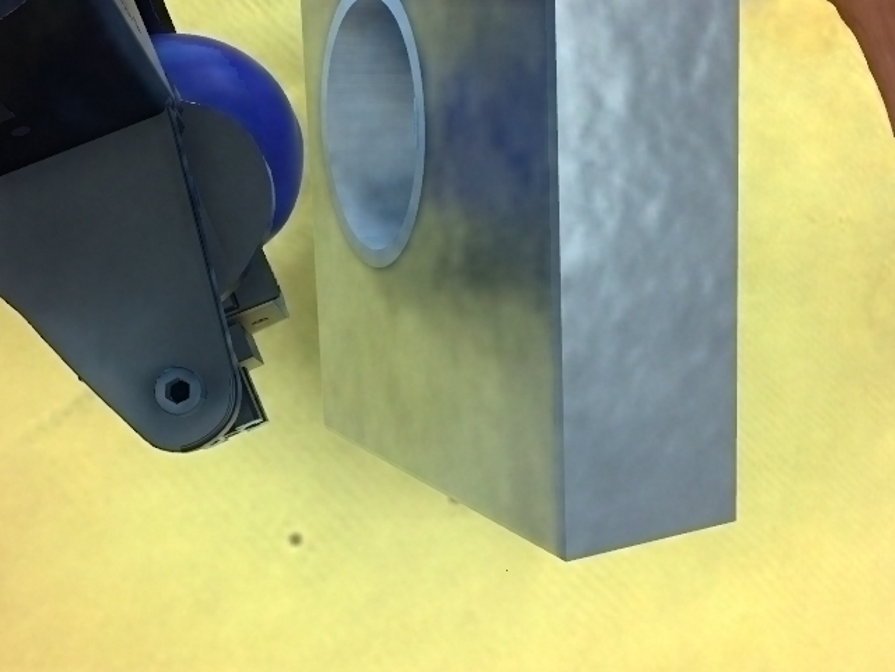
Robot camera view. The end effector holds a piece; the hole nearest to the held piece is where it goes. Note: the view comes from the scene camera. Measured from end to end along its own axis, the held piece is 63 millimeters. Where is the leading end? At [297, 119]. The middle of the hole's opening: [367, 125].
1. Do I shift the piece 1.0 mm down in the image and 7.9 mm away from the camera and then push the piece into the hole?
Not yet. That move goes the wrong way. Swing the piece's rear end 17° up in the image and 23° towards the camera, pivoting on its leading end. Shift the piece 1.0 mm down in the image and 7.9 mm towards the camera. Then guide it straight in.
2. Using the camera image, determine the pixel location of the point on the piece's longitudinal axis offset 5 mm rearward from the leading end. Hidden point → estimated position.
[268, 128]
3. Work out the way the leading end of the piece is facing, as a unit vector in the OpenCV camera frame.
[0.95, -0.30, 0.01]
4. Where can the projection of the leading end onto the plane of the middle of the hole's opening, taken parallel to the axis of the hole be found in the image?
[349, 119]
